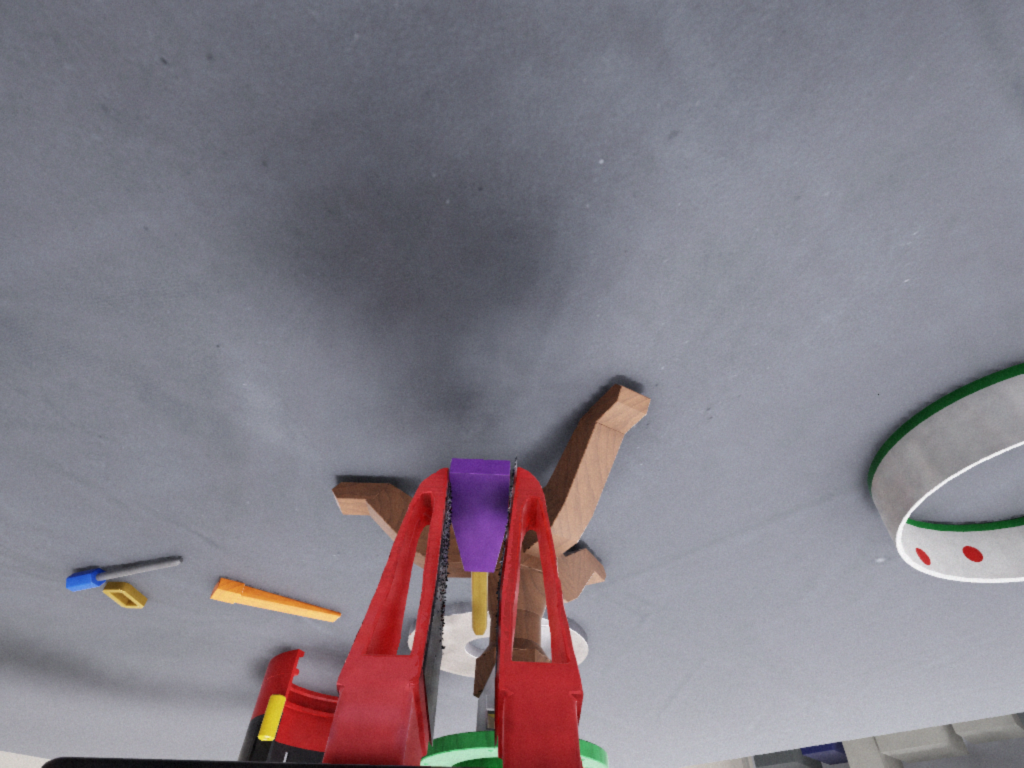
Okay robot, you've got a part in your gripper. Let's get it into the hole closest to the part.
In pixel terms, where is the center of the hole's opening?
(494, 719)
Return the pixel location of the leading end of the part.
(479, 629)
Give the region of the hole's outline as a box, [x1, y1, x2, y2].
[486, 709, 503, 728]
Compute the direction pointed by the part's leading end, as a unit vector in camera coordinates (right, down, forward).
[-0.03, 0.83, 0.56]
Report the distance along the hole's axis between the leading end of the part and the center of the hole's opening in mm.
Can't tell exactly from nearly end-on: probably 19 to 44 mm. A side view would settle it.
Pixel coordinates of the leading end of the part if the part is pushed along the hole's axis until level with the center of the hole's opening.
(483, 667)
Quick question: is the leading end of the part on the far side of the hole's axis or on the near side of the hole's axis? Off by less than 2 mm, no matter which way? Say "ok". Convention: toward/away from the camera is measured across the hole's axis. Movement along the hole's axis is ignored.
far side
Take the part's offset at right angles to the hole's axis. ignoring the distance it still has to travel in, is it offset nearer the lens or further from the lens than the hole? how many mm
further from the lens, 18.2 mm
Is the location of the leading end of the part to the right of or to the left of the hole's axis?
left
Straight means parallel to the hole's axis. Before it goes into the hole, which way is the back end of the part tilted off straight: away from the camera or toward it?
The back end is tilted 11° away from the camera.
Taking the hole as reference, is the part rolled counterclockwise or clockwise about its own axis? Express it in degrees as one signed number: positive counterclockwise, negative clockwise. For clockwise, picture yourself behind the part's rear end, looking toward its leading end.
+1
